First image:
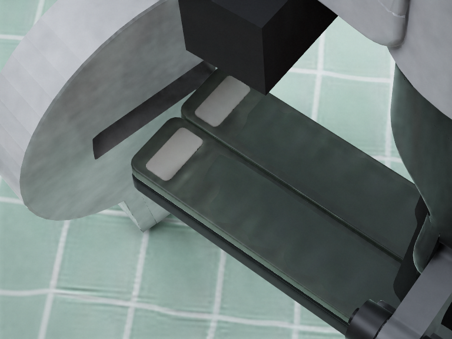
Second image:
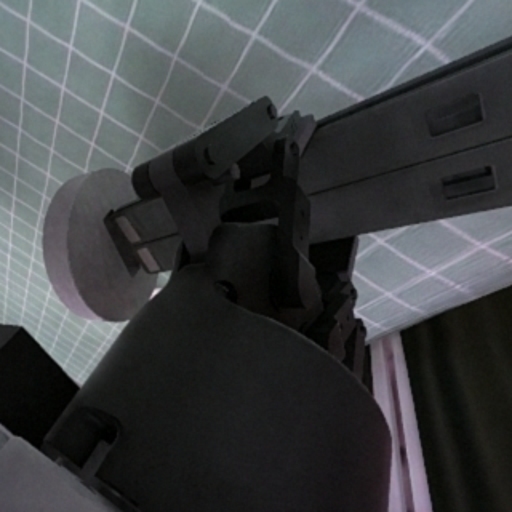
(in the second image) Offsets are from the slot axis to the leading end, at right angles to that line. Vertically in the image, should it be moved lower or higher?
Lower

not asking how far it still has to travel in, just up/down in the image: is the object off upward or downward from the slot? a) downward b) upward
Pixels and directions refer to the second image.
b

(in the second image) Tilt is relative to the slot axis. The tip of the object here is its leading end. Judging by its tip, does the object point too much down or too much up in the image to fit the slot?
down

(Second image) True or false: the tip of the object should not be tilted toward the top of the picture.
False

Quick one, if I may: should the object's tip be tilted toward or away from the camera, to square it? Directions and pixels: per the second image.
Toward
